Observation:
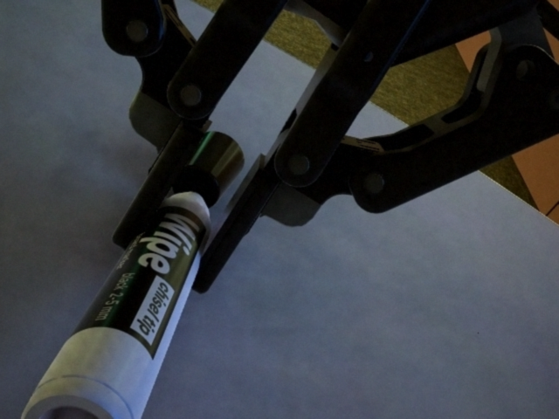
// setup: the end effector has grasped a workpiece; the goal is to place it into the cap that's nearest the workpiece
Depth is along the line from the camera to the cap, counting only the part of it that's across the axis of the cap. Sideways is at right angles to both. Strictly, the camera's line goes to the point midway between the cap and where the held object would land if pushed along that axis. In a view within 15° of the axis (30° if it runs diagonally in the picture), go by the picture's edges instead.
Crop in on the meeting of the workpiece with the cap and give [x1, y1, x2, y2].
[80, 160, 290, 370]
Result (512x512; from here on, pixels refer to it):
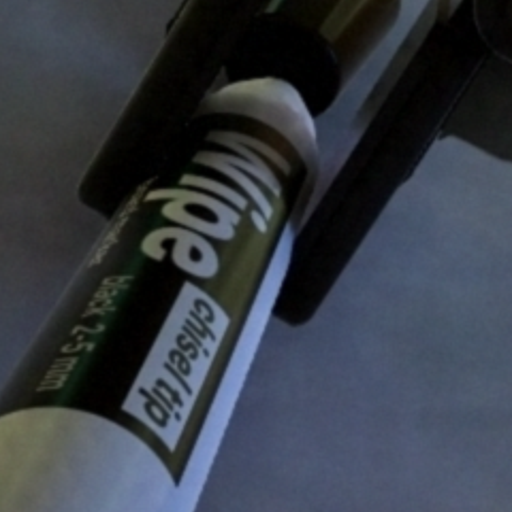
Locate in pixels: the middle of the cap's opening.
[280, 70]
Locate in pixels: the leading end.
[271, 107]
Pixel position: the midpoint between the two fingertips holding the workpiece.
[201, 236]
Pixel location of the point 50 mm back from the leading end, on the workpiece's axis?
[181, 282]
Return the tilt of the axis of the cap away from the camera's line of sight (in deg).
37°
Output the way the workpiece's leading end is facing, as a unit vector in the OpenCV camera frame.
[0.06, -0.36, 0.93]
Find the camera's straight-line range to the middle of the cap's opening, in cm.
22.1 cm
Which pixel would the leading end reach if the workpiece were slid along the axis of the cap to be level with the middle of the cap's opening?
[291, 77]
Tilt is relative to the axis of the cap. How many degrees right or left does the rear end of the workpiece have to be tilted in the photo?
3° left.
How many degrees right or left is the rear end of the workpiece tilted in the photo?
3° right.
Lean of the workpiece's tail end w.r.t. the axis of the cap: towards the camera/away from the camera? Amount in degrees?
Towards, 15°
